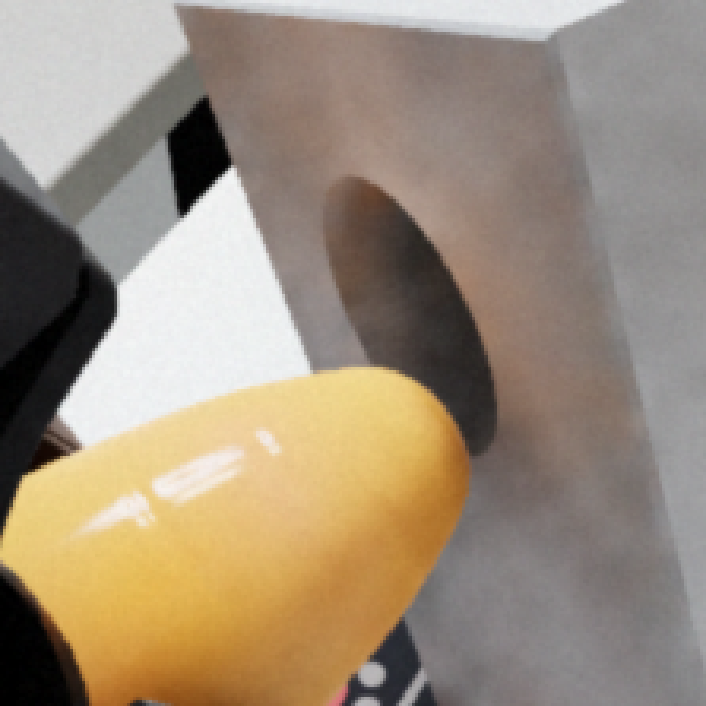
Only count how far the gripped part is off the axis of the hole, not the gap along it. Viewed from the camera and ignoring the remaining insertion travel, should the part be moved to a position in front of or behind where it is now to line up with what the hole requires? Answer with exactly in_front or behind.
behind

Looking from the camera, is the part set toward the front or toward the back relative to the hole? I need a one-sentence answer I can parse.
It is set toward the front.

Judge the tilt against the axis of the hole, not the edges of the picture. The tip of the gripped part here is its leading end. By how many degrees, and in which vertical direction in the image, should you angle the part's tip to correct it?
7° down

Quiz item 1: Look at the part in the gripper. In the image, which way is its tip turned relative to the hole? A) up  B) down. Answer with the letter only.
A

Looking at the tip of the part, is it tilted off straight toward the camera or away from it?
Toward

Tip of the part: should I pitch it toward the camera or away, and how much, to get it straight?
Away, 10°

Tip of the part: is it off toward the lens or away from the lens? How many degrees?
Toward the lens, 10°

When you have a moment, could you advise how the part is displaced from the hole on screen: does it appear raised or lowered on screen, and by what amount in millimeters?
Lowered, 10 mm

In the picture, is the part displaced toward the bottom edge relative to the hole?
Yes
